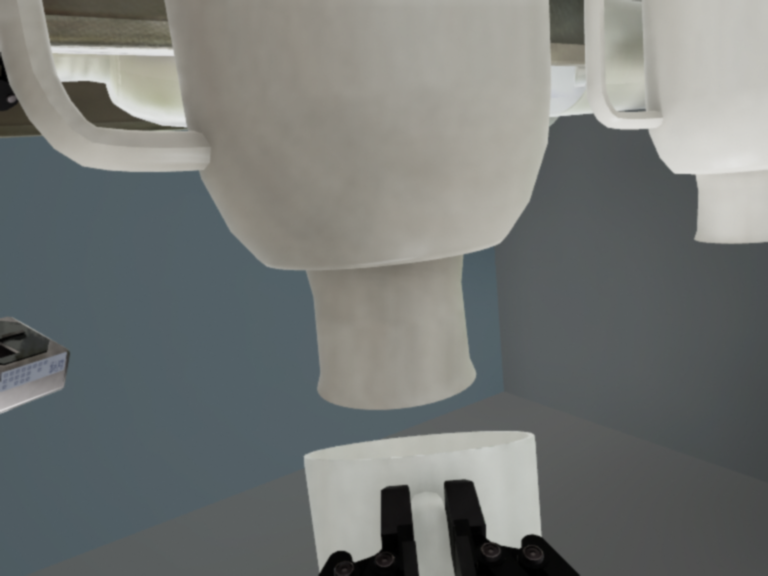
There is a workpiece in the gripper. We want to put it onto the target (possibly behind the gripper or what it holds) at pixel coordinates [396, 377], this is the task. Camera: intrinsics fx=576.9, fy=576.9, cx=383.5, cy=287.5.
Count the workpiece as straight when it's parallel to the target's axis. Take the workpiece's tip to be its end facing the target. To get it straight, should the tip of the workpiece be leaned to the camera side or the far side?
Lean it 21.2° to the camera side.
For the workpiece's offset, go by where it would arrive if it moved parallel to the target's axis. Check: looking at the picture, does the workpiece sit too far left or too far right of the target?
Too far right
